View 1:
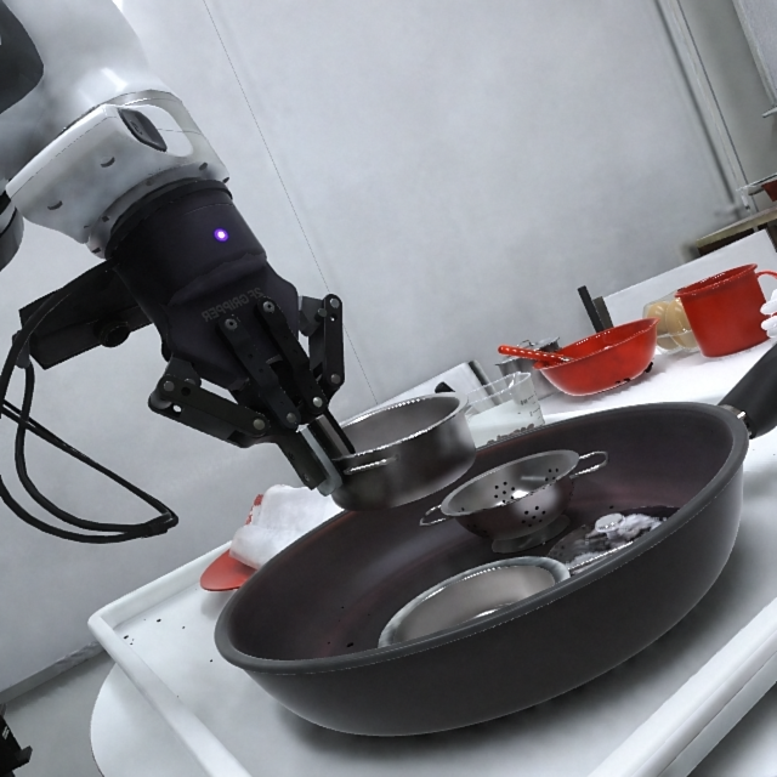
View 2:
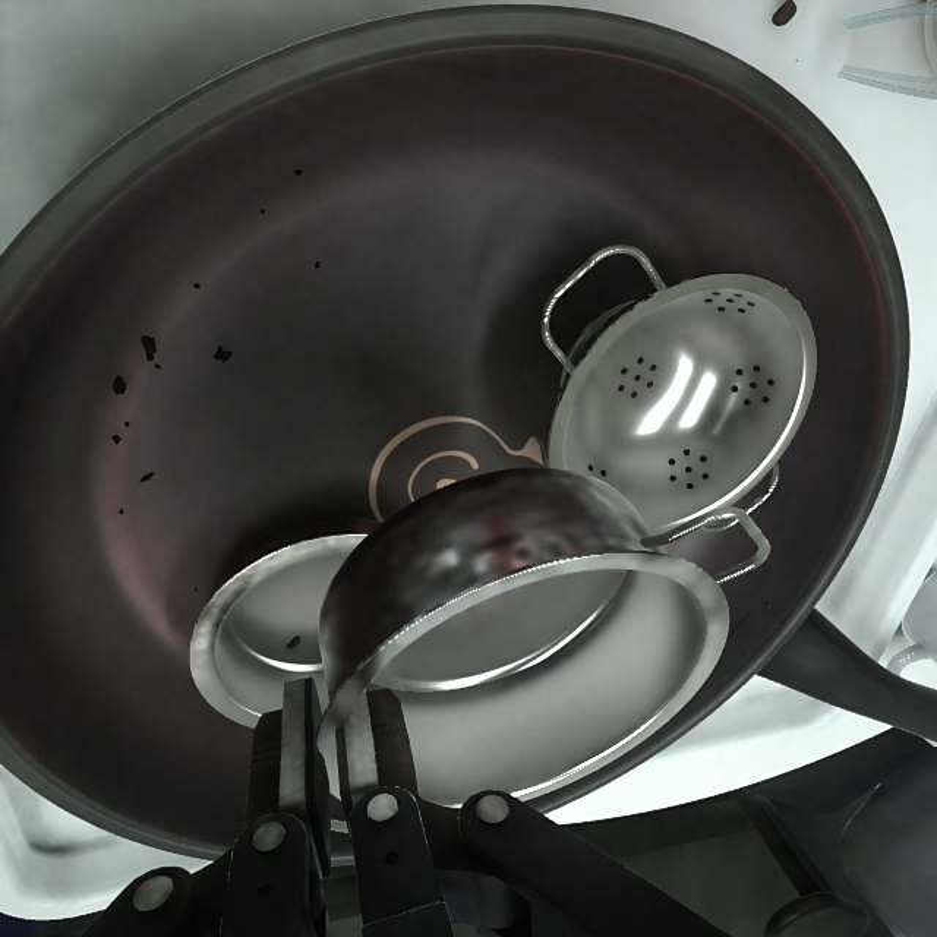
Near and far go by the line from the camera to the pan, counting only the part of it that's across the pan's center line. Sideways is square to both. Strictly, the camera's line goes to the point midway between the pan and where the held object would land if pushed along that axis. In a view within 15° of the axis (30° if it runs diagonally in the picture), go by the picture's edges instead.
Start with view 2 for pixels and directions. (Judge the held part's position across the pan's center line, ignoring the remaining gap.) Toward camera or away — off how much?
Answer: 27.9 mm toward the camera.

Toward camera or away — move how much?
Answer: 27.9 mm away from the camera.

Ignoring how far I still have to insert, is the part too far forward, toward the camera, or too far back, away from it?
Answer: It's too far forward.

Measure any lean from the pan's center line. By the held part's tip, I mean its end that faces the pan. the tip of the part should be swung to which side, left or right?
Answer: left

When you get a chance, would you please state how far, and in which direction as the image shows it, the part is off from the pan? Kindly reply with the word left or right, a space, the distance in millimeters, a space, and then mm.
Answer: left 4.1 mm

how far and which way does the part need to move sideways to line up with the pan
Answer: 4.1 mm right

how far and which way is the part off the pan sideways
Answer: 4.1 mm left

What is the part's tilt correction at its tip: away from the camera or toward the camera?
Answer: The tip needs 6° away from the camera.

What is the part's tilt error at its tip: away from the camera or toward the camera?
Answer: The tip is off by 6° toward the camera.

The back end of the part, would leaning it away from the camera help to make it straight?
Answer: No
